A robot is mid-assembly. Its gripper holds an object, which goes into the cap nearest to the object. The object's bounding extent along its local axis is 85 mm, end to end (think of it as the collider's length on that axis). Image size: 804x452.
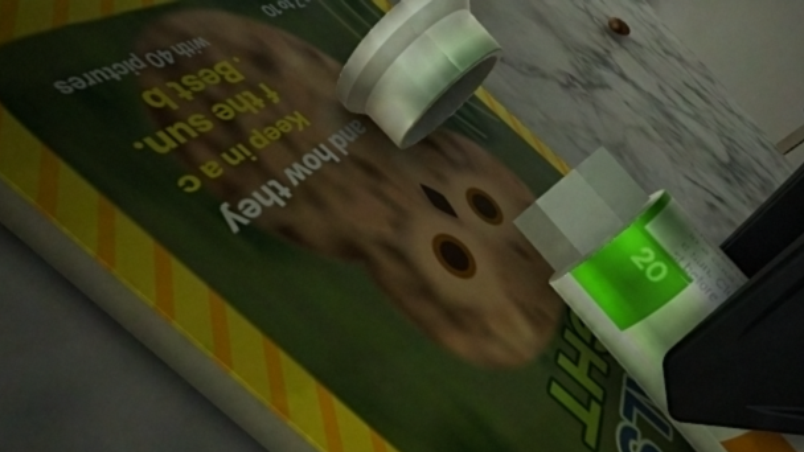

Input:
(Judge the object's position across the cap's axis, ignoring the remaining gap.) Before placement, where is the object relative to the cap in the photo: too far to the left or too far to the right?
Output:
It's too far to the right.
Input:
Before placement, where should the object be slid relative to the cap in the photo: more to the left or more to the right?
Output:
It should be slid more to the left.
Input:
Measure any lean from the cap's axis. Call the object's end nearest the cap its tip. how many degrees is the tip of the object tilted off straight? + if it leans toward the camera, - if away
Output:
-4°
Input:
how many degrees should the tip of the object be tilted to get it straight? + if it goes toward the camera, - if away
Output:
+4°
